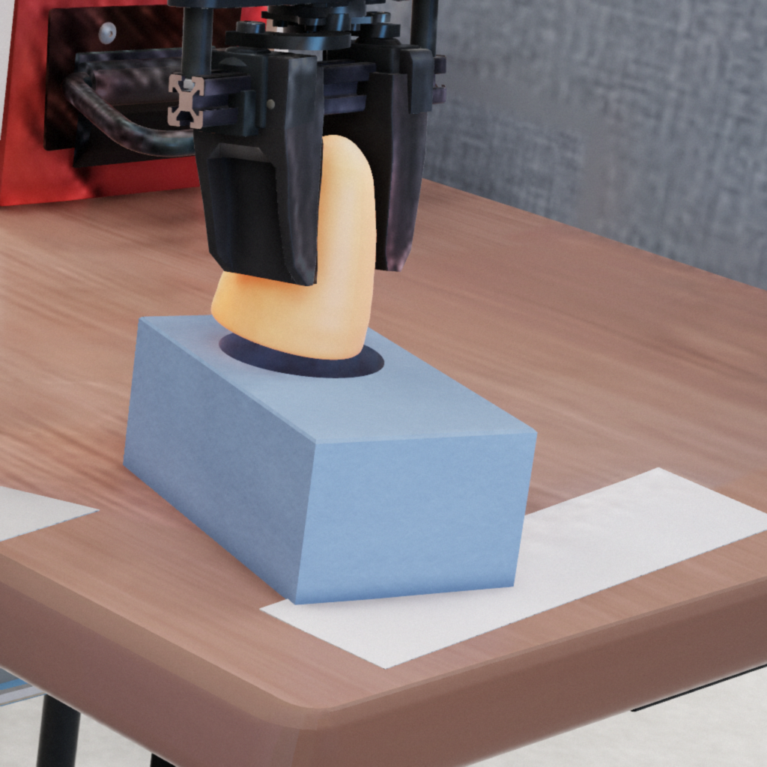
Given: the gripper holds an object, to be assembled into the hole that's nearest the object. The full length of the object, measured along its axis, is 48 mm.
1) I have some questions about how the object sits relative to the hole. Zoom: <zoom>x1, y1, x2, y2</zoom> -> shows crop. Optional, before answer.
<zoom>60, 30, 470, 440</zoom>
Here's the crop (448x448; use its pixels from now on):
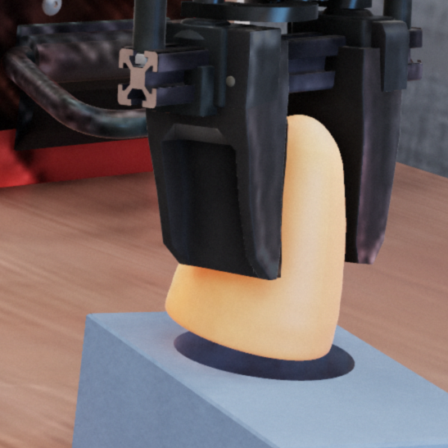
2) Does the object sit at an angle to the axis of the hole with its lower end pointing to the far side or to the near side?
Far side
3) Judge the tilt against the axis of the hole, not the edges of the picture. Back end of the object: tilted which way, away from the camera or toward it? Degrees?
Toward the camera, 2°
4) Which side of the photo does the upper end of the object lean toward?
The right.
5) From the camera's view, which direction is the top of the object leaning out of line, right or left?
Right
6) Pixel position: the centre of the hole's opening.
[264, 352]
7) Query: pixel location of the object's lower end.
[247, 328]
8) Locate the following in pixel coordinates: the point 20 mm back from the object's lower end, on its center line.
[271, 240]
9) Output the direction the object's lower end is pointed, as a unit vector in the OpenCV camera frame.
[-0.27, 0.91, 0.31]
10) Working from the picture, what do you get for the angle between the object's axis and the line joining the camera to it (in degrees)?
72
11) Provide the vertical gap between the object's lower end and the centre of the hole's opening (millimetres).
4.7
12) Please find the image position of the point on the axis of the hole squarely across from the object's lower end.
[267, 331]
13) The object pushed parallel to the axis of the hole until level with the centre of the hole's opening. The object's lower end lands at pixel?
[244, 349]
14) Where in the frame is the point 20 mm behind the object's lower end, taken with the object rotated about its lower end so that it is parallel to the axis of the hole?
[258, 237]
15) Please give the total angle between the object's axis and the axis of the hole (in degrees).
8
